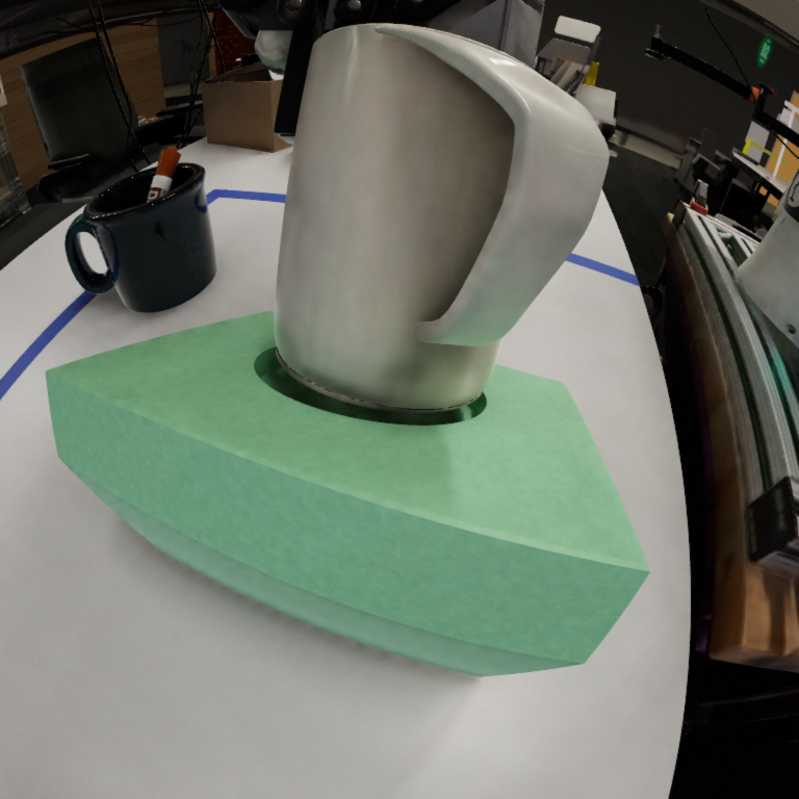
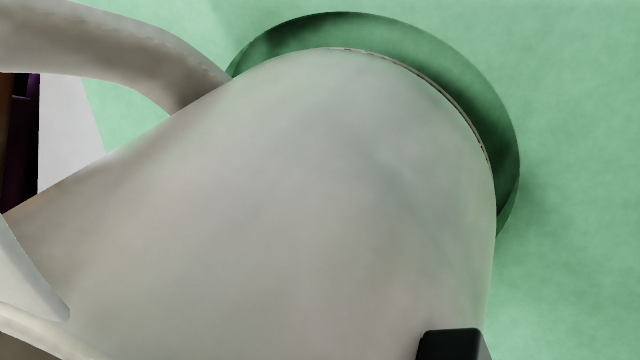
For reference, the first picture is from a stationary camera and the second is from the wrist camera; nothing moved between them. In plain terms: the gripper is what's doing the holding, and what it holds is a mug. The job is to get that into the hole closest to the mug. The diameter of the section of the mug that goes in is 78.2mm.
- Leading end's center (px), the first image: [382, 359]
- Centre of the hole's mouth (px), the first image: [372, 373]
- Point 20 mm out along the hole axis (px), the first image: [382, 318]
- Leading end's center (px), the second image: [344, 189]
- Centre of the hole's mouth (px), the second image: [353, 167]
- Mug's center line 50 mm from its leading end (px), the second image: [265, 307]
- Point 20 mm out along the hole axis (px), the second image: [332, 210]
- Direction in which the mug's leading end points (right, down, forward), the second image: [0.34, -0.44, 0.83]
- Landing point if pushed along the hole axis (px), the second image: [349, 180]
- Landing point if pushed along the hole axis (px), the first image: [380, 371]
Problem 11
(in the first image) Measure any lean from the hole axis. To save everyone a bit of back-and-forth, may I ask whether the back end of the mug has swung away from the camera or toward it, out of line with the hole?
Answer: Toward
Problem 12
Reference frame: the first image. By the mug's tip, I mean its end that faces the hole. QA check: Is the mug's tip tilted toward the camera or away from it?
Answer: The tip is tilted 7° away from the camera.
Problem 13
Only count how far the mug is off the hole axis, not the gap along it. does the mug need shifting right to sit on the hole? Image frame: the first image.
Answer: no
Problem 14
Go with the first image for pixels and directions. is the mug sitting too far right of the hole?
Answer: yes
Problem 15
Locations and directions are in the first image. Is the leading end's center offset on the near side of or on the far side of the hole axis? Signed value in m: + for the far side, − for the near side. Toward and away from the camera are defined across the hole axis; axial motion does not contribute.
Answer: 0.0038
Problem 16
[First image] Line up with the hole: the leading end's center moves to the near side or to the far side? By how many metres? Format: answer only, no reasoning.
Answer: Near side, 0.0038 m
